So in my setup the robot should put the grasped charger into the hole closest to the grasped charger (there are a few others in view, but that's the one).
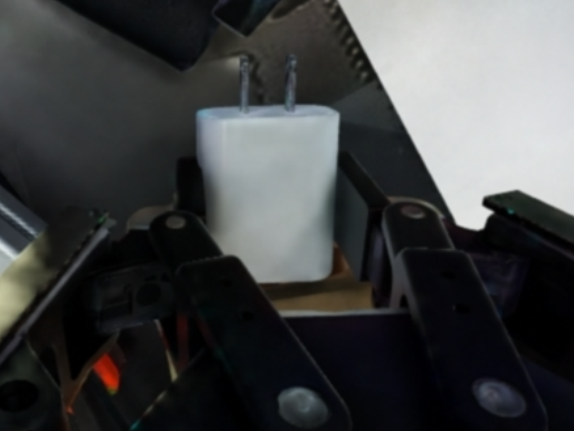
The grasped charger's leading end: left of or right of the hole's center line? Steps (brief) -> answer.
Leading end at (264, 267), hole at (283, 265)
Gap along the axis ≈ 4.7 mm
Pushed straight in, it lands at (266, 281)
Its miss has a component of 19.7 px left
Scale that way ≈ 3.25 px/mm
Offset = 19.7 / 3.25 = 6.1 mm
So: left

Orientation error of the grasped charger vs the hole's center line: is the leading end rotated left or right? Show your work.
Leading end at (264, 267)
50 mm back along its center line: (265, 101)
If it were straight, that would be at (241, 103)
The difference has a component of 24.2 px right
At about 3.62 px/mm, that's 24.2 / 3.62 = 6.7 mm
Its tail end leans asin(6.7 / 50) = 8° that way, so its leading end points left
So: left

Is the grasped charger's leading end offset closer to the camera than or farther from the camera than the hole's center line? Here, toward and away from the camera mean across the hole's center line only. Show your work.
Leading end at (264, 267), hole at (283, 265)
Gap along the axis ≈ 4.7 mm
Pushed straight in, it lands at (266, 281)
Its miss has a component of 13.8 px closer to the camera
Scale that way ≈ 1.4 px/mm
Offset = 13.8 / 1.4 = 9.9 mm
So: closer
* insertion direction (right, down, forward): [0.17, 0.95, 0.25]
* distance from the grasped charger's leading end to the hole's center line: 11.6 mm
